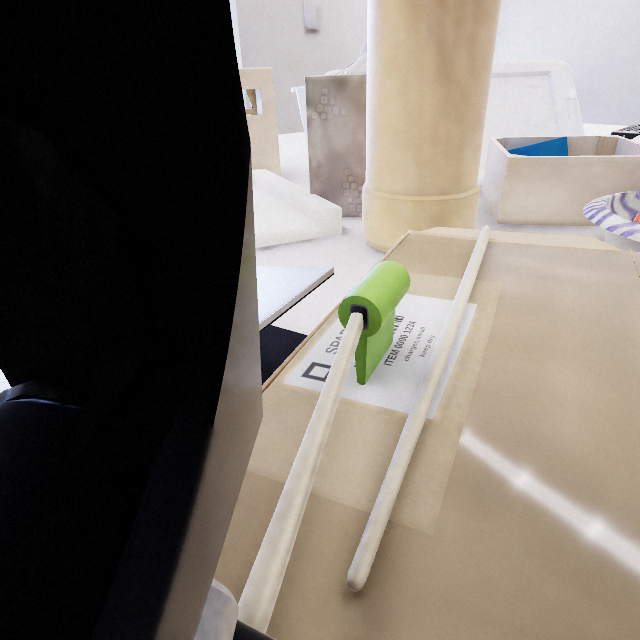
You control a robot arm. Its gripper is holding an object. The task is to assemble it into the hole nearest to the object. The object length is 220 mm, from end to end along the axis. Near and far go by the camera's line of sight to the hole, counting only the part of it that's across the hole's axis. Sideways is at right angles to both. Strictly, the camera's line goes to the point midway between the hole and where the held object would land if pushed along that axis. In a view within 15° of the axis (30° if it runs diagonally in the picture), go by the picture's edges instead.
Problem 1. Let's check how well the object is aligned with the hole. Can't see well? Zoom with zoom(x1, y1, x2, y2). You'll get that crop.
zoom(310, 280, 410, 380)
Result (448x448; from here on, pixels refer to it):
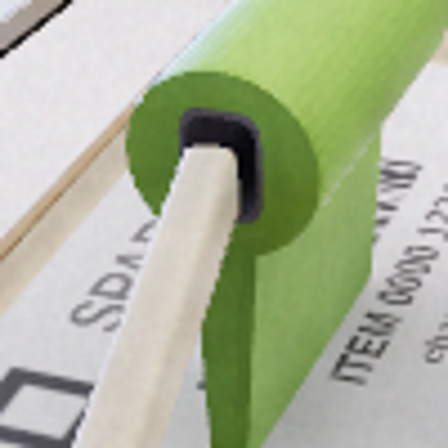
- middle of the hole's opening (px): (220, 166)
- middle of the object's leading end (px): (212, 180)
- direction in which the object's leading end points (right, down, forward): [0.25, -0.51, 0.82]
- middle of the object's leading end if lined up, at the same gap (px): (209, 179)
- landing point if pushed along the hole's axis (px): (223, 167)

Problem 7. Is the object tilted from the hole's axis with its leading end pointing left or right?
left

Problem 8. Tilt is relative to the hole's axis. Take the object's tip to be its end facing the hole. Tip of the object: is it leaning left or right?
Left.
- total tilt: 12°
